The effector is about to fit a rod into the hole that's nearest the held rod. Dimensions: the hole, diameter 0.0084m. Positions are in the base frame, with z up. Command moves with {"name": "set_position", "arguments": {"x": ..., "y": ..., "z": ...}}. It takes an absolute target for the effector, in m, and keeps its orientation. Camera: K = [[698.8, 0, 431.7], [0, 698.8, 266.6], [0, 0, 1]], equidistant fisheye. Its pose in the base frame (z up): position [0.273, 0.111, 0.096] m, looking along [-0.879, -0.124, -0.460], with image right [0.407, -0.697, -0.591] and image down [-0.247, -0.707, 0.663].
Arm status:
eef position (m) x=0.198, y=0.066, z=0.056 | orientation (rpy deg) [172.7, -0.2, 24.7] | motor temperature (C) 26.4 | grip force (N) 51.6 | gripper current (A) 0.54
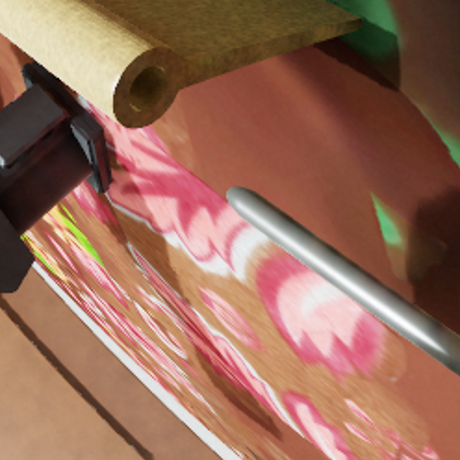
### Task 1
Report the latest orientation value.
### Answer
[172.7, -0.2, 24.7]

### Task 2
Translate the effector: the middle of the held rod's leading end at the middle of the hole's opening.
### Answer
{"name": "set_position", "arguments": {"x": 0.197, "y": 0.088, "z": 0.053}}

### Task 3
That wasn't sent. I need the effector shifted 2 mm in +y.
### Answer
{"name": "set_position", "arguments": {"x": 0.198, "y": 0.068, "z": 0.056}}
